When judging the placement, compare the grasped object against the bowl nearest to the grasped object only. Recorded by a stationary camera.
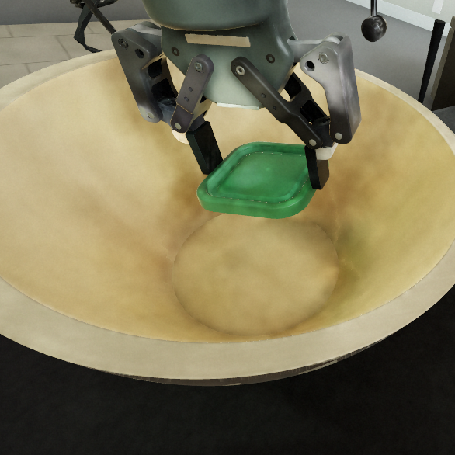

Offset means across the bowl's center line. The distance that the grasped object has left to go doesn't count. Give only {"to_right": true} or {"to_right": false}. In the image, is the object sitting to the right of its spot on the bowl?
{"to_right": true}

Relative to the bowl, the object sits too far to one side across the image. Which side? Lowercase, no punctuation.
right

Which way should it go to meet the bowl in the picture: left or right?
Left

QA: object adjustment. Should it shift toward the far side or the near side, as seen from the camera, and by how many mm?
Near side, 13.3 mm

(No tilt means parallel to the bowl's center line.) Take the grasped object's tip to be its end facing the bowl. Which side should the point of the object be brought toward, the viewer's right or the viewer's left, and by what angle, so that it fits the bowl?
The viewer's left, 13°

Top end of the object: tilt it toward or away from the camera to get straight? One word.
toward
